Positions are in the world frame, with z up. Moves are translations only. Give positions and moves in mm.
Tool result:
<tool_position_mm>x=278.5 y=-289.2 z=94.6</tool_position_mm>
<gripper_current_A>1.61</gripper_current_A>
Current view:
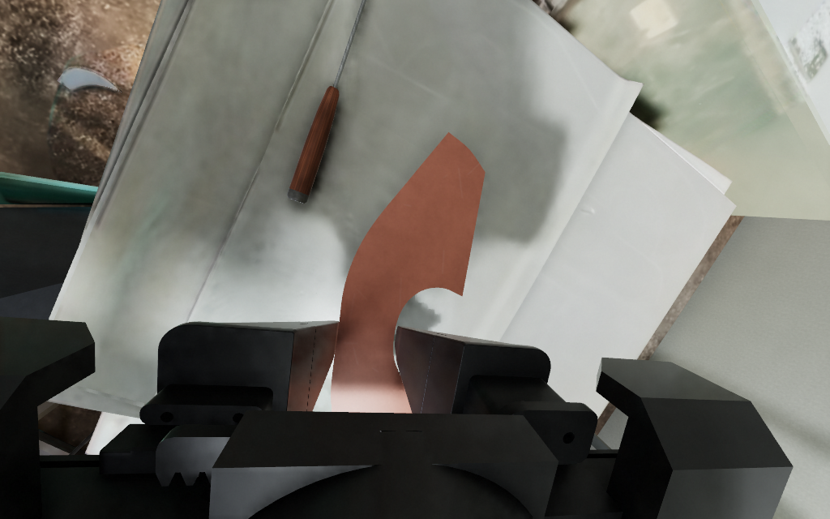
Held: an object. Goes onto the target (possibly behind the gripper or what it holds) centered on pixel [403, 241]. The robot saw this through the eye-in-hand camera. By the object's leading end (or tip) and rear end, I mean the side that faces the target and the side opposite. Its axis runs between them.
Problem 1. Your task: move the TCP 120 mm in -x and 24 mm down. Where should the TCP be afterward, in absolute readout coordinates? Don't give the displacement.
x=158.5 y=-289.2 z=70.6
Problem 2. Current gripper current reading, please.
1.61 A
